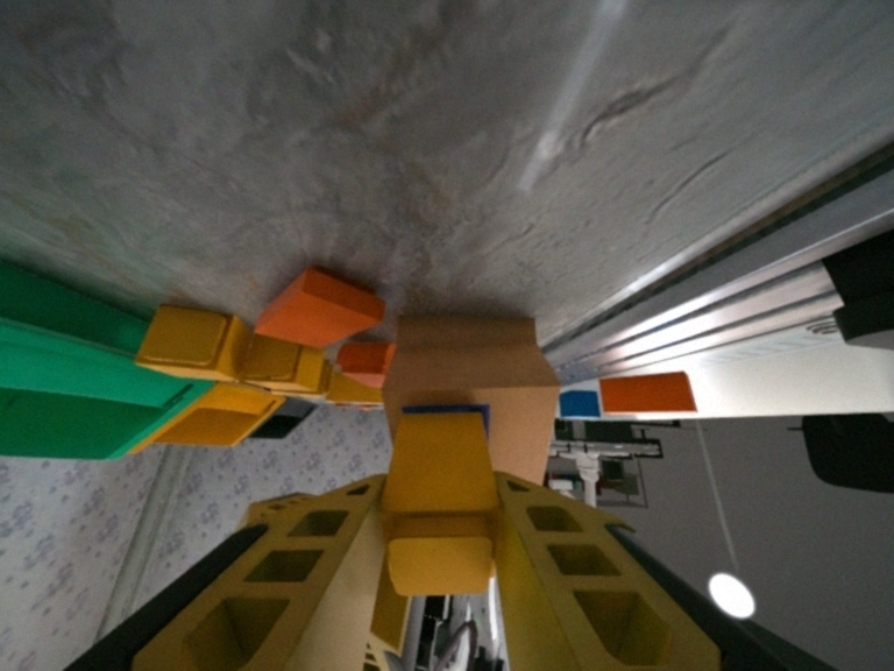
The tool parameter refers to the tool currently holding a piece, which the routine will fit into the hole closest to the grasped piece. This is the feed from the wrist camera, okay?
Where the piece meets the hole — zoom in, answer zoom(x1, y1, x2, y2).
zoom(280, 330, 590, 640)
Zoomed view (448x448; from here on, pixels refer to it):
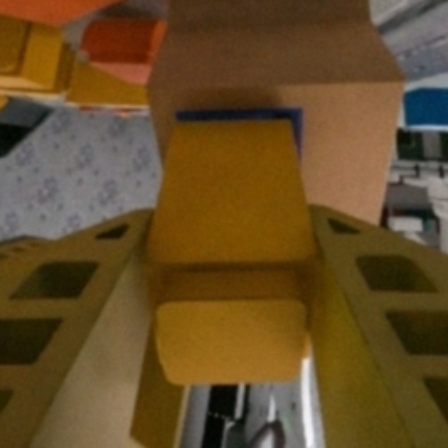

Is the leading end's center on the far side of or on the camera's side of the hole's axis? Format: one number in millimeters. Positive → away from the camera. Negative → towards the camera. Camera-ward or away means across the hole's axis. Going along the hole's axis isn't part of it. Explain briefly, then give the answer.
Leading end at [233, 164], hole at [241, 154]
Gap along the axis ≈ 3.8 mm
Pushed straight in, it lands at [233, 154]
Its miss has a component of 0.4 px towards the camera
Scale that way ≈ 2.39 px/mm
Offset = 0.4 / 2.39 = 0.2 mm
Answer: -0.2

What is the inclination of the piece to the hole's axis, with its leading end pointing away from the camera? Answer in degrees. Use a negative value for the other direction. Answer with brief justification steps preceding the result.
If it were straight, the piece would be seen about 50° from end-on
It's seen about 45° from end-on
Its rear end leans 50 - 45 = 5° towards the camera, so its leading end points away from the camera
Answer: 5

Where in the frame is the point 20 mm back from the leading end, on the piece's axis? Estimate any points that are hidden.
[233, 228]

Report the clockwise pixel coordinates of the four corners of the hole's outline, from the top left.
[180, 114], [298, 111], [295, 190], [192, 192]

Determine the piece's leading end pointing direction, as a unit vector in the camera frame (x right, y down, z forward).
[-0.01, -0.38, 0.92]

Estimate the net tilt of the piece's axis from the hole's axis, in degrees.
5
